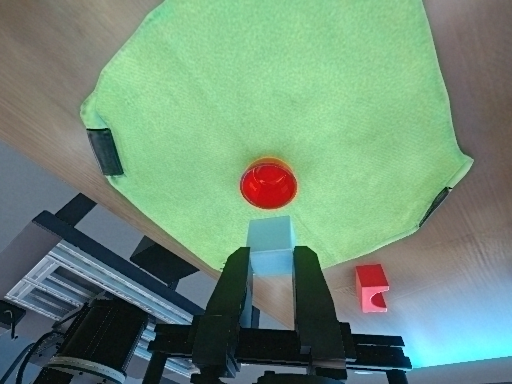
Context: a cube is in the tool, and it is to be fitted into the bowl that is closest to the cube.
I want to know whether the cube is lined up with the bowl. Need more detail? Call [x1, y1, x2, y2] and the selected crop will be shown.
[190, 130, 390, 330]
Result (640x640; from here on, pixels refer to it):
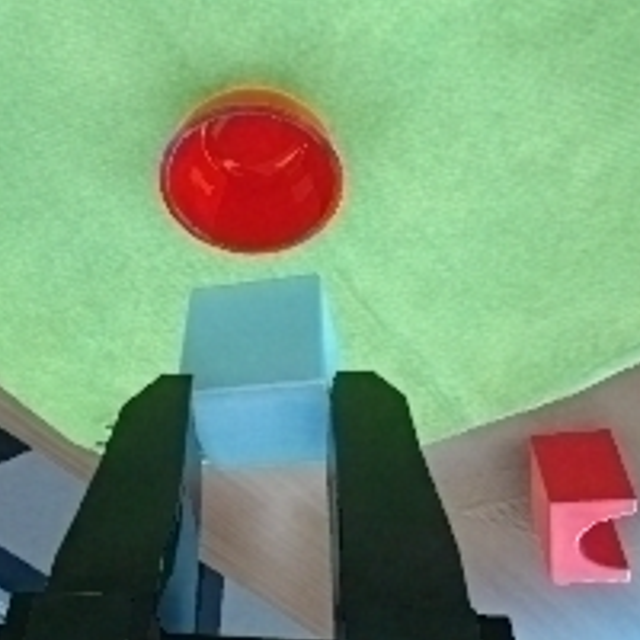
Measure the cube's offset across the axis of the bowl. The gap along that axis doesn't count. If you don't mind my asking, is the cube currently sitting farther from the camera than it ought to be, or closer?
closer
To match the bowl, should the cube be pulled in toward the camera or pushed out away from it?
Pushed out
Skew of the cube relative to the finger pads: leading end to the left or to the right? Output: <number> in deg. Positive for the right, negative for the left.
0
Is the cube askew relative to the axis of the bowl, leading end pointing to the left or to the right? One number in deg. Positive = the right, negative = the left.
-1
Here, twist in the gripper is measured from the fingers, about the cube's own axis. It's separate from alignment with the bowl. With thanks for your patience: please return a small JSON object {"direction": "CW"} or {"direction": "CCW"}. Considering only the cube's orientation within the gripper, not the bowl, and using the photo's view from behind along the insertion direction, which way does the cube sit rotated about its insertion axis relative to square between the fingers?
{"direction": "CCW"}
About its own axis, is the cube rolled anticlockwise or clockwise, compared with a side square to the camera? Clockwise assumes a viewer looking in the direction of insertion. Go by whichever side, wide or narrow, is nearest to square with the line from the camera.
Anticlockwise
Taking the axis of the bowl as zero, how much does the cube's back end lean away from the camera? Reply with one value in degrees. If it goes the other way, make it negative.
4
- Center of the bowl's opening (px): (250, 186)
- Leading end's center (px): (266, 320)
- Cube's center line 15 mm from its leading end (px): (264, 386)
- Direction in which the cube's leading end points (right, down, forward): [0.08, -0.65, 0.75]
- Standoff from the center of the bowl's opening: 54.1 mm
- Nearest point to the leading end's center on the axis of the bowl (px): (235, 347)
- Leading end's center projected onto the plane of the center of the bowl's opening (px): (274, 160)
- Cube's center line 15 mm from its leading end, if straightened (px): (263, 383)
